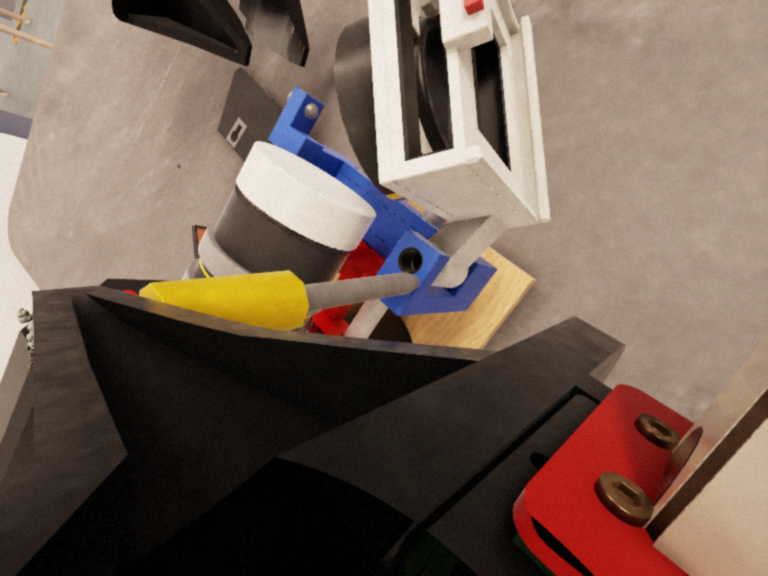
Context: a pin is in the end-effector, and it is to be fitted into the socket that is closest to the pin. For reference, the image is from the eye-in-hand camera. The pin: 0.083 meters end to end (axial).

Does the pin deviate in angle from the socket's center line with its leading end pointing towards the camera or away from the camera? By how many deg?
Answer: Towards, 11 deg

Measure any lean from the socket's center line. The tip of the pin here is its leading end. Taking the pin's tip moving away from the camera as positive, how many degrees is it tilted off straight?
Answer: -11°

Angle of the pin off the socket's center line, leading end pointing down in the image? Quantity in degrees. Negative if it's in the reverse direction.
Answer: -8

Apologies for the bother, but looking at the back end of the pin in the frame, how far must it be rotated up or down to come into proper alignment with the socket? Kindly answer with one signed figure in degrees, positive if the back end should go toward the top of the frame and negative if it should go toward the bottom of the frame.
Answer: +8°

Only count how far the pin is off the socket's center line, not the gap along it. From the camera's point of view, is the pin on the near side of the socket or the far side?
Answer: The near side.

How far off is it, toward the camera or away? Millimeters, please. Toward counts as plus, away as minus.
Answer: +3.5 mm

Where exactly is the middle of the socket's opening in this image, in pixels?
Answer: (410, 260)

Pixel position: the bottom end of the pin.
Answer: (415, 281)

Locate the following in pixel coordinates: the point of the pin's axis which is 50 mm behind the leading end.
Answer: (293, 300)

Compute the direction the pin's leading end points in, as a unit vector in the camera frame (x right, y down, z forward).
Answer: [0.66, -0.10, 0.75]

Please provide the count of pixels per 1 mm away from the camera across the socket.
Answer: 2.6

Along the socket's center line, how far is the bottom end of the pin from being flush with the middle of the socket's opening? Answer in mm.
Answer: 1.5 mm

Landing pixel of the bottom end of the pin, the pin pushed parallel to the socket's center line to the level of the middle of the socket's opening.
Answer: (417, 281)

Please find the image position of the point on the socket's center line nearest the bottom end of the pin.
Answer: (408, 260)

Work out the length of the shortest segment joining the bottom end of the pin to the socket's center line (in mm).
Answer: 7.6 mm
